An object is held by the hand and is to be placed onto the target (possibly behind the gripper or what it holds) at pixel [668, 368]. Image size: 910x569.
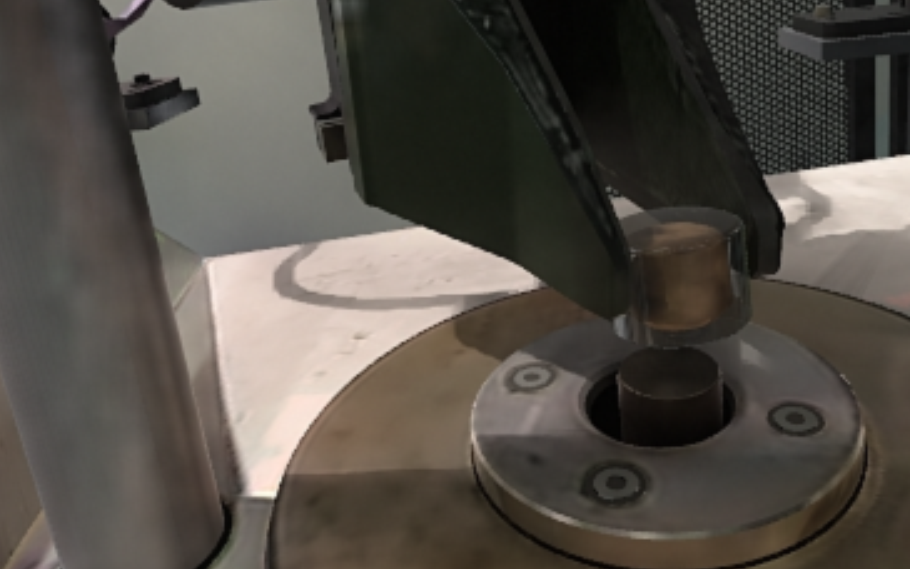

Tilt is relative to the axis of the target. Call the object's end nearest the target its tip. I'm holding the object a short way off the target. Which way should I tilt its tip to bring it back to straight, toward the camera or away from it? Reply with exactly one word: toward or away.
away
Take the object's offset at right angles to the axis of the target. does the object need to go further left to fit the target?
yes
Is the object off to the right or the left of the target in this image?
The right
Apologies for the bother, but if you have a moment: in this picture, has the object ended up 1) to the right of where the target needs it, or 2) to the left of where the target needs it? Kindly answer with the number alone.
1
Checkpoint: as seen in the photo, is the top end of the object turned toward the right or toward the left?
left
